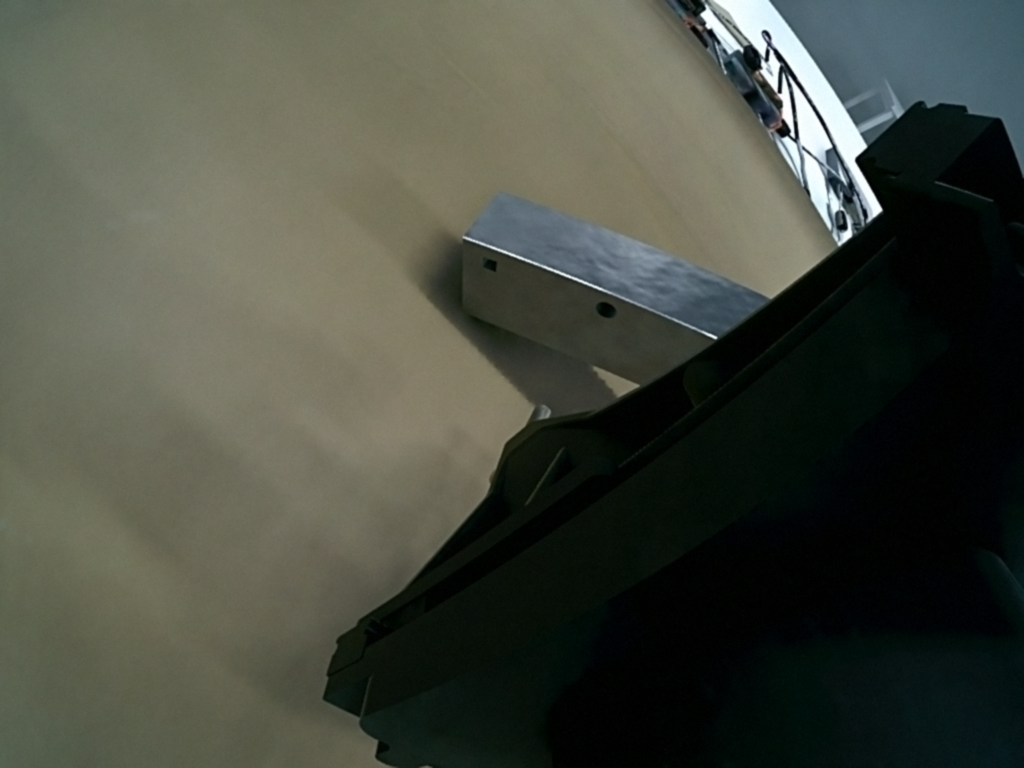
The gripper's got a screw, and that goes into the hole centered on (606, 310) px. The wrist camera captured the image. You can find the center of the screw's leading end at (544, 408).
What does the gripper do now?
Shift the screw 4.4 mm to the right and 16.0 mm nearer to the camera. Then guide it straight in.
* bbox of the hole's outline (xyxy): [595, 302, 616, 318]
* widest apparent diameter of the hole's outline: 22 px
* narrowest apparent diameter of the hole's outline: 15 px
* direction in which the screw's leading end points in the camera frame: [0.43, -0.75, 0.50]
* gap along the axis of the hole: 31.8 mm
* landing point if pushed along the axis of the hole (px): (580, 333)
